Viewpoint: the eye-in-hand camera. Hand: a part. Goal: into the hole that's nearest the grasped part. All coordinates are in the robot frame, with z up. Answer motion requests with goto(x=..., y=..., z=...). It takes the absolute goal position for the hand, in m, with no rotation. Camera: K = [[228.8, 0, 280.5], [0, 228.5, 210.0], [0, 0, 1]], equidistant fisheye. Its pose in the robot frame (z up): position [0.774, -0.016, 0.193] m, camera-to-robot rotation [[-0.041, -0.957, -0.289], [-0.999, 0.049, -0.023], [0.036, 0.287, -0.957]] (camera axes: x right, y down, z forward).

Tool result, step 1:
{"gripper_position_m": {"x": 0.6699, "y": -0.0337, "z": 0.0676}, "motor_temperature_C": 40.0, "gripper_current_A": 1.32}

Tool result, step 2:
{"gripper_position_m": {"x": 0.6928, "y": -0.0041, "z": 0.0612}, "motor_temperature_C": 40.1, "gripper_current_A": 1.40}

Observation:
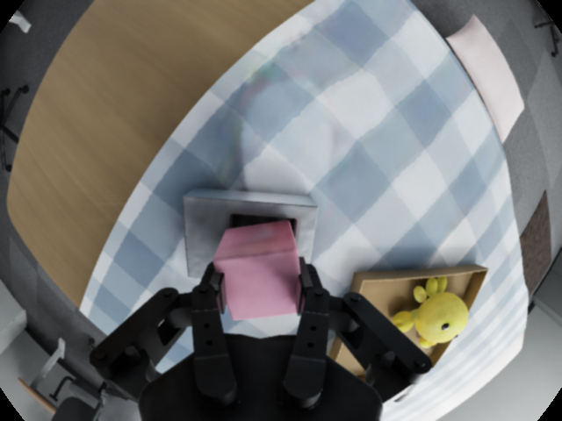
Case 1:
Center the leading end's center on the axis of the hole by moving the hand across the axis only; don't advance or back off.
goto(x=0.6976, y=-0.0038, z=0.0612)

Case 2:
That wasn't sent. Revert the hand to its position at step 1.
goto(x=0.6699, y=-0.0337, z=0.0676)
